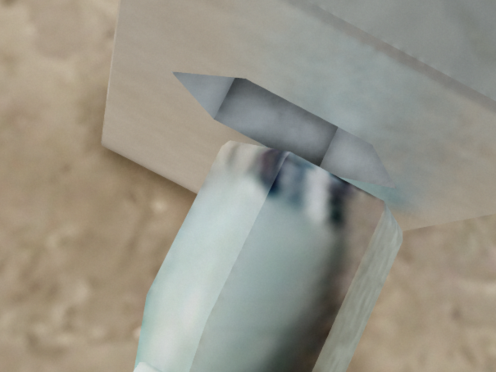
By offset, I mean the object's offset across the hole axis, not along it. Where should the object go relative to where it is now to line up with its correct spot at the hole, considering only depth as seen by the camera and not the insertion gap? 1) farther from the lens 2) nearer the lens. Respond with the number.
2

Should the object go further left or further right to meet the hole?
left

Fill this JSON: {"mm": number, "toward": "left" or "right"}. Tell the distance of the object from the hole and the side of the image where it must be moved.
{"mm": 6.7, "toward": "left"}

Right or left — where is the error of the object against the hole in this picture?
Right
